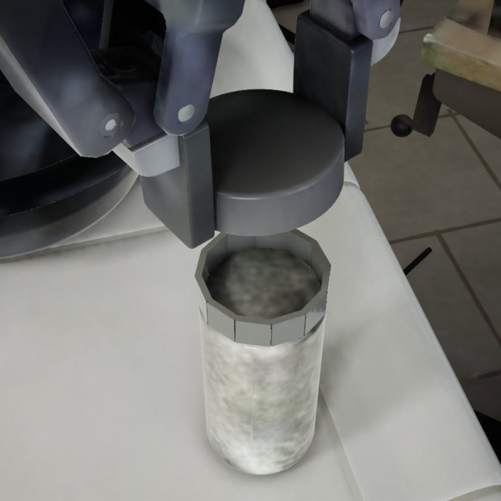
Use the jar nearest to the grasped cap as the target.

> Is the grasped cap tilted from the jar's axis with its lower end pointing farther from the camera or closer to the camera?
Closer
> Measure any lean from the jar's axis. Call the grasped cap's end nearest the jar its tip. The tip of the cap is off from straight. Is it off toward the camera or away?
toward
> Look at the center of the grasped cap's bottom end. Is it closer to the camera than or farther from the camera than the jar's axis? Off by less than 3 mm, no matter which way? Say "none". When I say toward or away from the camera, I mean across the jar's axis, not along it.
none
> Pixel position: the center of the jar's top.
(263, 270)
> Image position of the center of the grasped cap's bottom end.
(257, 178)
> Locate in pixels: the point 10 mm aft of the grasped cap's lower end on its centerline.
(255, 147)
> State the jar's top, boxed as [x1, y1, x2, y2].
[195, 221, 330, 323]
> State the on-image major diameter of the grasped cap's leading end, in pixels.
173 px
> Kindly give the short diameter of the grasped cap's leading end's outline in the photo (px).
110 px
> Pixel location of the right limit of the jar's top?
(332, 270)
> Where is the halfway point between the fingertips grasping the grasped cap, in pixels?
(255, 184)
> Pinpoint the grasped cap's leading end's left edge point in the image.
(170, 181)
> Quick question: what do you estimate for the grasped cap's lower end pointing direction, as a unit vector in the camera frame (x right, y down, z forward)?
[0.06, 0.72, 0.69]
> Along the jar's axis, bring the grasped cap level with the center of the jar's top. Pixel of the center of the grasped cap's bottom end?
(256, 268)
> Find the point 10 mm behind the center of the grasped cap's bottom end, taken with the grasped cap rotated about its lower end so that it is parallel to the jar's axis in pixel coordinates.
(257, 149)
